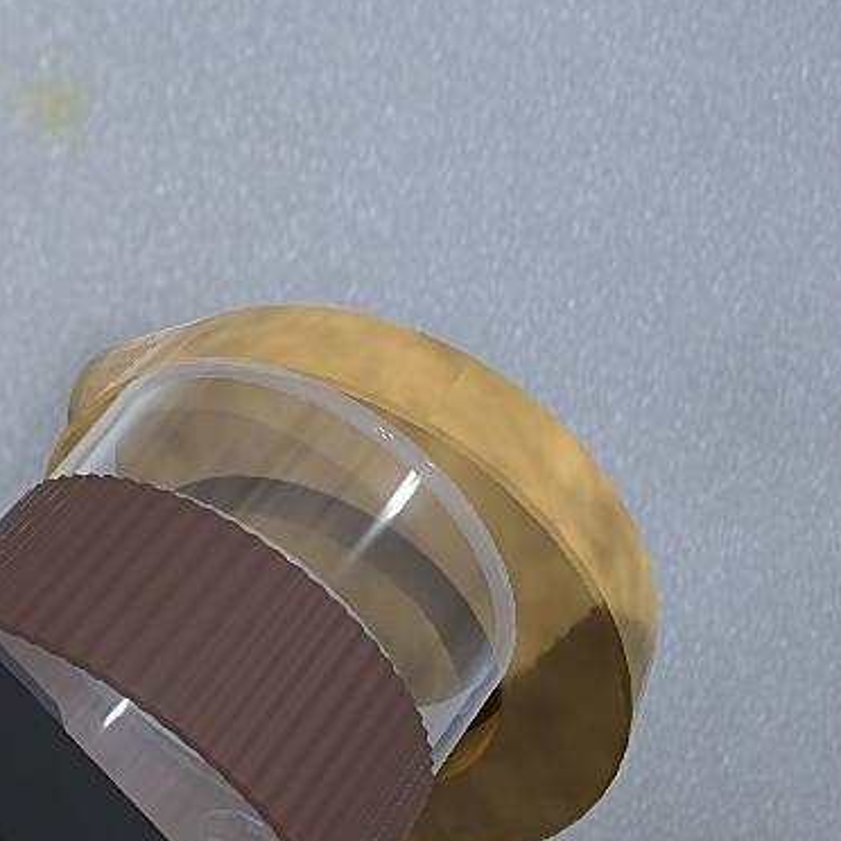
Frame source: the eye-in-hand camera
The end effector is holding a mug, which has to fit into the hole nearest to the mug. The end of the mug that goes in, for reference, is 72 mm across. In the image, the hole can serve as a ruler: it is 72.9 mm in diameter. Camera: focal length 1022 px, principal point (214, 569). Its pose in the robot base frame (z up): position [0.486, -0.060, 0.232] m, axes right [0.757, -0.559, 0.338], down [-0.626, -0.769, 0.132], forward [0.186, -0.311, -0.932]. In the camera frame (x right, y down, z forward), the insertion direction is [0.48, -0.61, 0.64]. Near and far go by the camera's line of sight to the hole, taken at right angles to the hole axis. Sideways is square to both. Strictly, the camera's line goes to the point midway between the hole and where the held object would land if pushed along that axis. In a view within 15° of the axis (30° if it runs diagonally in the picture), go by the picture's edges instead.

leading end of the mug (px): (293, 554)
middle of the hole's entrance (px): (298, 646)
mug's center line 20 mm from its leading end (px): (224, 644)
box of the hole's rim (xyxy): [126, 476, 501, 789]
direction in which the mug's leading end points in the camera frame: [0.54, -0.66, 0.53]
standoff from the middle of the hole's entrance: 8 mm
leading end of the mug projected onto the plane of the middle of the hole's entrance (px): (313, 526)

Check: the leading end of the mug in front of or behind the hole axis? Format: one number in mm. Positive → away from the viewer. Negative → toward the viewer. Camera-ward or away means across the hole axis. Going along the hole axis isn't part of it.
-27

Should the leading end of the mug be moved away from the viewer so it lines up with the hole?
yes

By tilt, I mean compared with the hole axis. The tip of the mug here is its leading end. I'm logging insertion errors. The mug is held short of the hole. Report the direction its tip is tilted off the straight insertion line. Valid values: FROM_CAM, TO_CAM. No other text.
TO_CAM

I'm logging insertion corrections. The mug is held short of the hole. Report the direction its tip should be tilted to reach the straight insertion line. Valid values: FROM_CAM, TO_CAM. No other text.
FROM_CAM

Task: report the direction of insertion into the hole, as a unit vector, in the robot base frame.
[0.86, 0.00, -0.51]

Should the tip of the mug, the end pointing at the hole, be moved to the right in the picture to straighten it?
No

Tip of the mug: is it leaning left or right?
Right.
